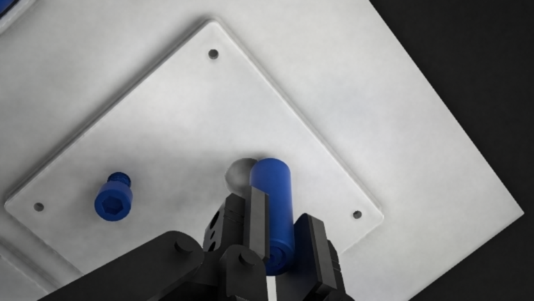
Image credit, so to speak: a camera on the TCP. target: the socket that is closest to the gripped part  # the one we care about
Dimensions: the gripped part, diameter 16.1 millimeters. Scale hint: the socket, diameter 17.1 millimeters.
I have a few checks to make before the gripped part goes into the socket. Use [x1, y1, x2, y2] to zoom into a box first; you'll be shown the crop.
[180, 110, 370, 300]
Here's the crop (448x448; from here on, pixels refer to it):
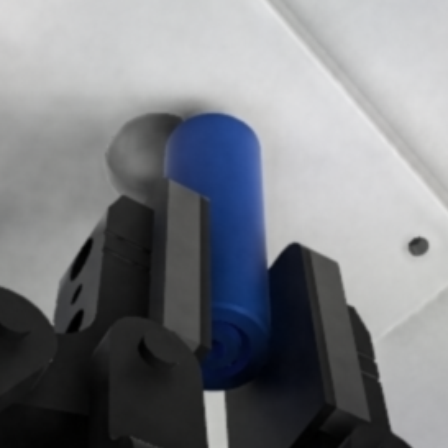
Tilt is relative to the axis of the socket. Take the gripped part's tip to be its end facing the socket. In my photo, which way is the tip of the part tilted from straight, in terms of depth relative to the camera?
Toward the camera
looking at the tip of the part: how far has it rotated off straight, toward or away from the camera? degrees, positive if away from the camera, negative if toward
-8°
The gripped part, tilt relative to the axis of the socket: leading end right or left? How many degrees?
right, 9°
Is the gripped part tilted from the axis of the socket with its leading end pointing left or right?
right
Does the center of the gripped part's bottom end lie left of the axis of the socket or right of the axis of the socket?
right
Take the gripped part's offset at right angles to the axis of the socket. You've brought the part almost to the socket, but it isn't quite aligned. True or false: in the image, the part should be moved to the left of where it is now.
True
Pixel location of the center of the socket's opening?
(156, 160)
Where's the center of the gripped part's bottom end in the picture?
(213, 152)
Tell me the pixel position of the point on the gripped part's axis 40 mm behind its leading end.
(213, 306)
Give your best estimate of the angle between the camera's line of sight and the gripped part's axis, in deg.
33°
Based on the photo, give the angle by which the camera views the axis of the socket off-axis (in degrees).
24°
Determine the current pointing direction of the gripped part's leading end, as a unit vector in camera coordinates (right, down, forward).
[0.01, -0.51, 0.86]
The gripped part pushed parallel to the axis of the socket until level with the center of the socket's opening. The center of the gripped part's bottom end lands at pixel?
(211, 146)
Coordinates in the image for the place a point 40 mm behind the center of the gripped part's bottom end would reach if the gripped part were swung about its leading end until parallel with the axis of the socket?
(250, 264)
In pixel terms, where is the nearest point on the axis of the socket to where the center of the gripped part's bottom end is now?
(157, 166)
